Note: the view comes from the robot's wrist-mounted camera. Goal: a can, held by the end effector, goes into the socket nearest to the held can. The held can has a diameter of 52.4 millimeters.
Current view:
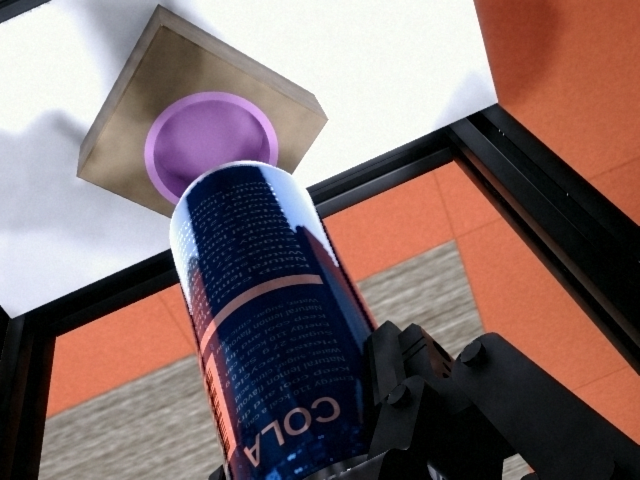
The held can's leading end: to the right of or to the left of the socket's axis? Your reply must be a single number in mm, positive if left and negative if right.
-4.6
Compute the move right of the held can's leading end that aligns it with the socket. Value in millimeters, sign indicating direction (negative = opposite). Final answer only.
-4.6
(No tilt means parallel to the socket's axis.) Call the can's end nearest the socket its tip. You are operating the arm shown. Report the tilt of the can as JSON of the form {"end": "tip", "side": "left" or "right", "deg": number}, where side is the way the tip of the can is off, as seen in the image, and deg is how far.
{"end": "tip", "side": "left", "deg": 3.7}
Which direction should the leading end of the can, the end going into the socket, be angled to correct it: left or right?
right
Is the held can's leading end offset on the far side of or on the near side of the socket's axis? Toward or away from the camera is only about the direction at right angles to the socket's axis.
Near side
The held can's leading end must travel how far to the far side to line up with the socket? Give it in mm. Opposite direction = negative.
14.8
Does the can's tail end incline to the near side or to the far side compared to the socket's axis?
Far side
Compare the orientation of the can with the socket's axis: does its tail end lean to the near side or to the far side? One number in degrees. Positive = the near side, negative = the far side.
-5.7
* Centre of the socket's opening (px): x=212, y=155
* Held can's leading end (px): x=238, y=215
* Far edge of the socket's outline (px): x=224, y=204
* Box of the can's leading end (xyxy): [174, 159, 300, 266]
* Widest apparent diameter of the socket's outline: 117 px
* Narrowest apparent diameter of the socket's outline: 105 px
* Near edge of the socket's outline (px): x=199, y=101
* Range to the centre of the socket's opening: 36.1 cm
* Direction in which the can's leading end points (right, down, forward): [-0.29, -0.57, 0.77]
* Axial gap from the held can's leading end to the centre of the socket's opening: 87.2 mm
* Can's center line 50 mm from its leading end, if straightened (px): x=258, y=292
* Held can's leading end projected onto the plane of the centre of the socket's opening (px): x=215, y=124
